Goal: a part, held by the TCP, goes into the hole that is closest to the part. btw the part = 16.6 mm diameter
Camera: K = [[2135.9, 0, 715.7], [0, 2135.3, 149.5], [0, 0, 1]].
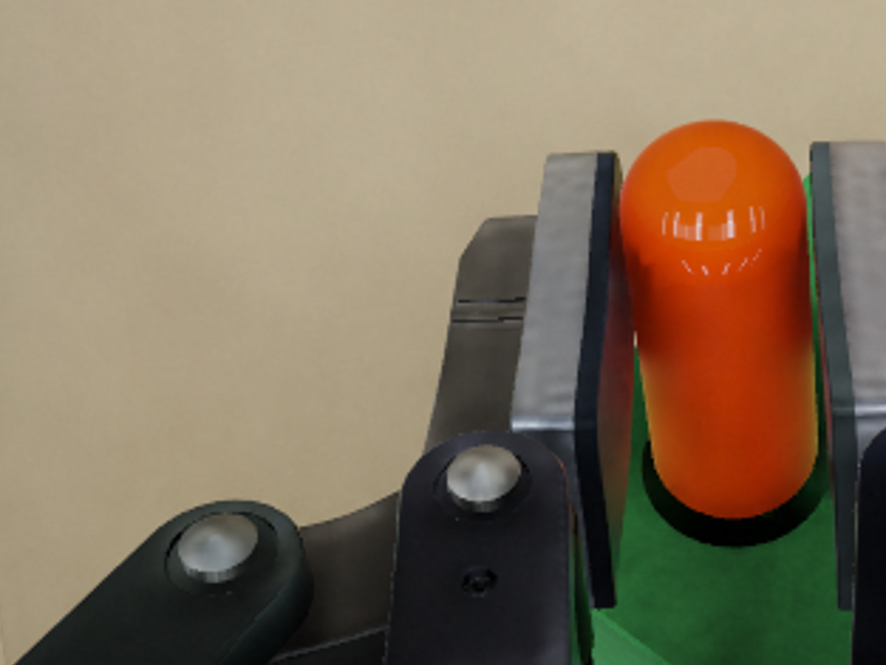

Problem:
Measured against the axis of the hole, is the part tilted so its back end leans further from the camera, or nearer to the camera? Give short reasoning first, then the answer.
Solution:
Leading end at [735, 445]
30 mm back along its center line: [719, 285]
If it were straight, that would be at [724, 266]
The difference has a component of 18.4 px nearer to the camera
At about 8.97 px/mm, that's 18.4 / 8.97 = 2.1 mm
Its back end leans asin(2.1 / 30) = 4° that way, so its leading end points further from the camera
Answer: Nearer
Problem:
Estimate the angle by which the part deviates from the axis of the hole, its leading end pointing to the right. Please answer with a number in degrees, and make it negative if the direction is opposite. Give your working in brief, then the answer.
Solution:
Leading end at [735, 445]
30 mm back along its center line: [719, 285]
If it were straight, that would be at [724, 266]
The difference has a component of 5.3 px to the left
At about 11.17 px/mm, that's 5.3 / 11.17 = 0.5 mm
Its back end leans asin(0.5 / 30) = 1° that way, so its leading end points to the right
Answer: +1
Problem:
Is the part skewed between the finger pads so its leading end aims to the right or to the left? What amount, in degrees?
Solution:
0 deg
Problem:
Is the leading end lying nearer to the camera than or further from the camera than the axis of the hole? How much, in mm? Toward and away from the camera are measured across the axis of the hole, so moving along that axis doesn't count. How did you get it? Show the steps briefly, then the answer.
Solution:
Leading end at [735, 445], hole at [735, 463]
Gap along the axis ≈ 3.2 mm
Pushed straight in, it lands at [736, 462]
Its miss has a component of 0.6 px further from the camera
Scale that way ≈ 8.45 px/mm
Offset = 0.6 / 8.45 = 0.1 mm
Answer: 0.1 mm further
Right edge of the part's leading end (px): [817, 440]
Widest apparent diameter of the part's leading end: 166 px
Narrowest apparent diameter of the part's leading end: 146 px
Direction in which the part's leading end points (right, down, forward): [0.05, 0.59, 0.81]
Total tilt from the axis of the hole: 4 deg
